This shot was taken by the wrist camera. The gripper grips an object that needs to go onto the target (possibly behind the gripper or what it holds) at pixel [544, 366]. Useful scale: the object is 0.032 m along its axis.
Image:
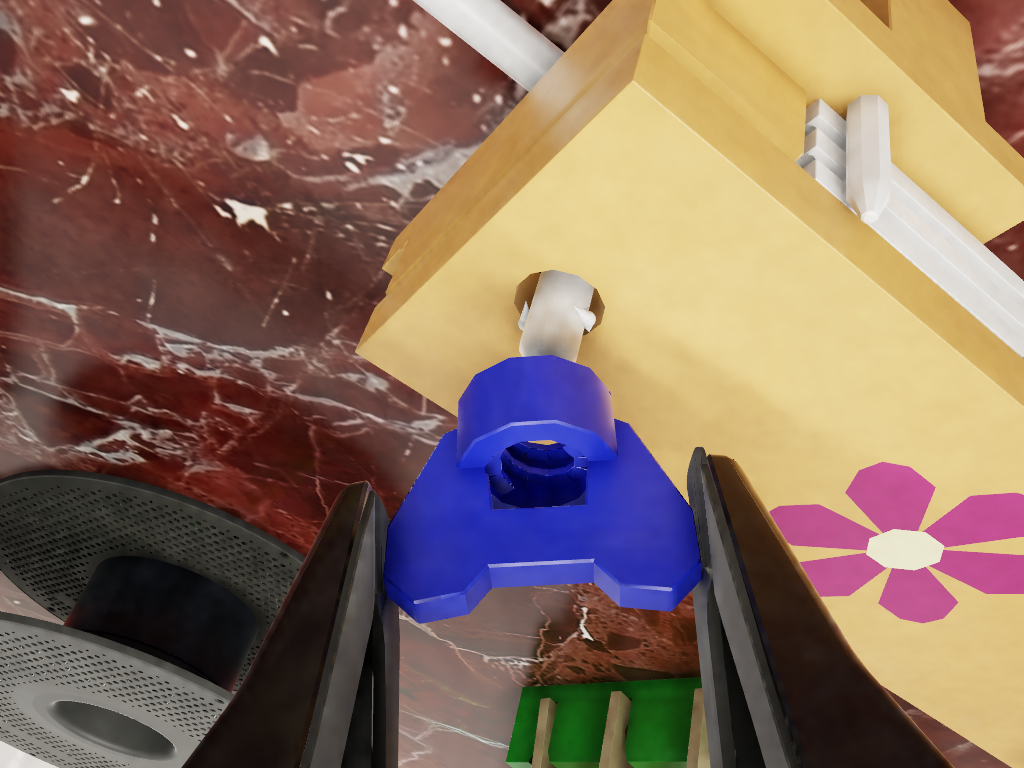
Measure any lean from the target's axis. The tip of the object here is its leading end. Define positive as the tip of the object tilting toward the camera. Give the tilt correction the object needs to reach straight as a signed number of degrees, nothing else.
5
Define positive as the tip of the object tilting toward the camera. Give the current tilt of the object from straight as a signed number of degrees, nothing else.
-5
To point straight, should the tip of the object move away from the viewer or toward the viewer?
toward
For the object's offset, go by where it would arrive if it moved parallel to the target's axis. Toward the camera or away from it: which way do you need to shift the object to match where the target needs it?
Away
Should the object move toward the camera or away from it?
away
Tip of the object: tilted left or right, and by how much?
Left by 13°
